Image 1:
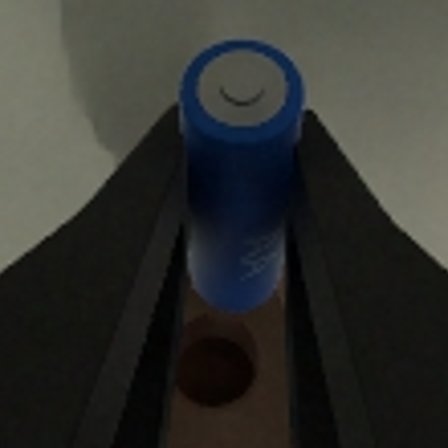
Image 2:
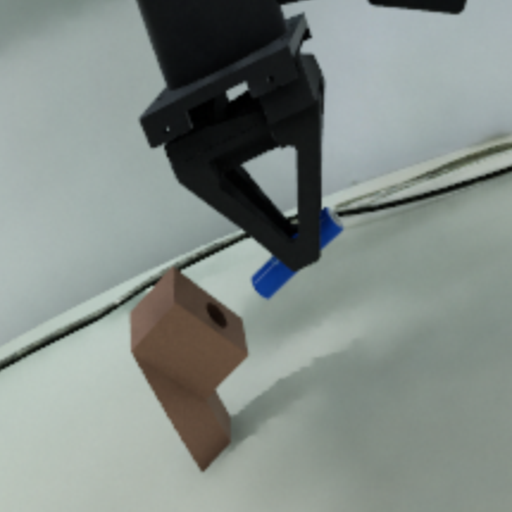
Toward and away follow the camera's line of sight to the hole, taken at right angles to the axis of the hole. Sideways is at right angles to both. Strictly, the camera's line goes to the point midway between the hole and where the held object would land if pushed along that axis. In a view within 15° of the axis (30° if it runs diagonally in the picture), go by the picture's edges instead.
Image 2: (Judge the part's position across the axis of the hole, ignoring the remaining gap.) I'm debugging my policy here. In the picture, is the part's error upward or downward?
Downward
